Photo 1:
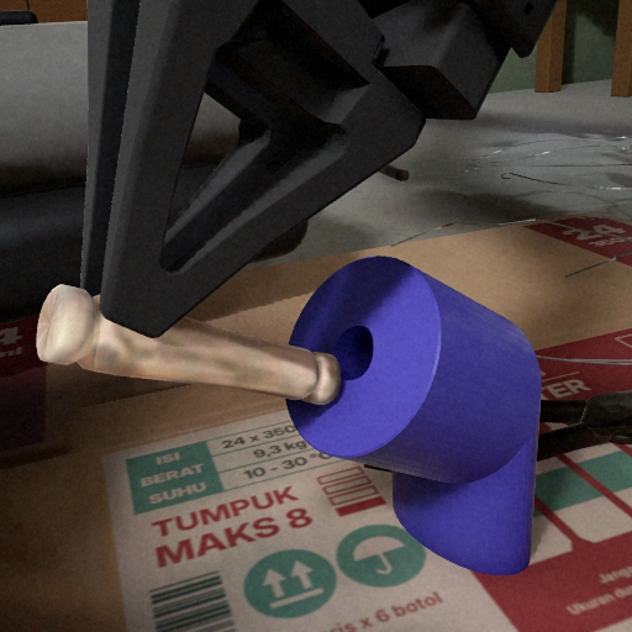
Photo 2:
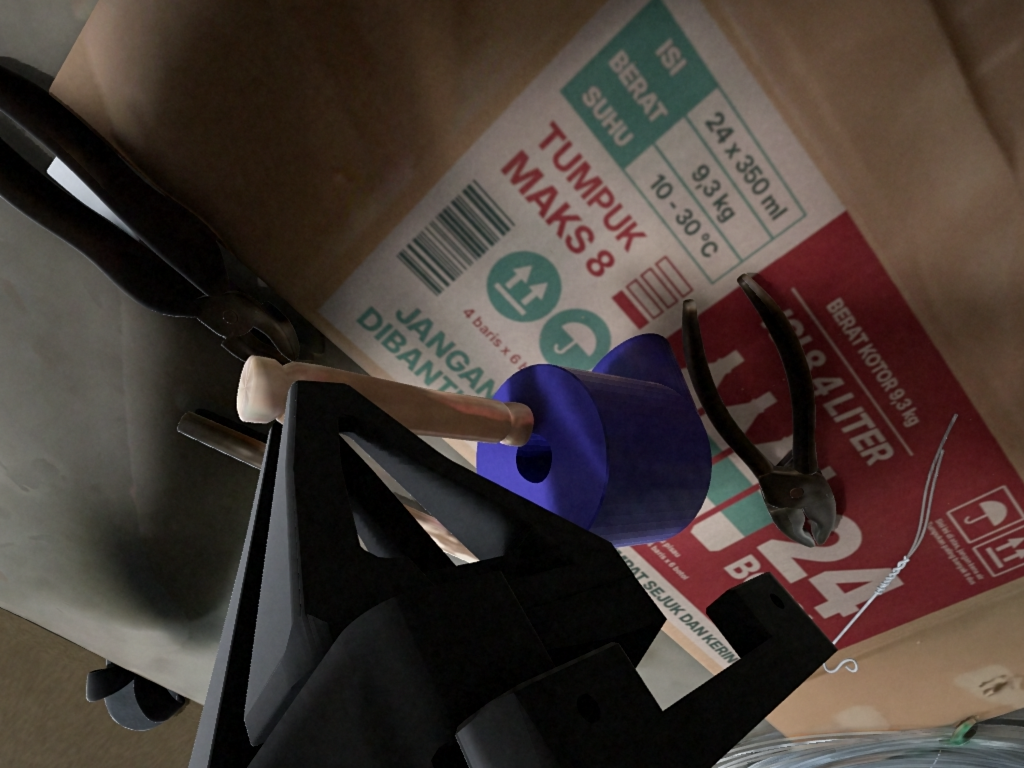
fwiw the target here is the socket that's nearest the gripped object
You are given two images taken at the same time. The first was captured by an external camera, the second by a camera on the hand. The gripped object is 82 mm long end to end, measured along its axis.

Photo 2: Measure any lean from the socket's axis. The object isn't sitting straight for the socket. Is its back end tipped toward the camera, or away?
Away

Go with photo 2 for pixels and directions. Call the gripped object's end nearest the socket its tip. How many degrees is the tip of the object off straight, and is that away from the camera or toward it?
3.9°, toward the camera

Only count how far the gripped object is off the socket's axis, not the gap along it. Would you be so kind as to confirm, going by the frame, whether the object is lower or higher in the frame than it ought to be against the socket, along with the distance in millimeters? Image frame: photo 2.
Higher, 10.3 mm

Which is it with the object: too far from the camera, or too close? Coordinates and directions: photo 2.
Too far from the camera, 4.6 mm.

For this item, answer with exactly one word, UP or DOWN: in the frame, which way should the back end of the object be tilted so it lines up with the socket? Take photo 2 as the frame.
DOWN
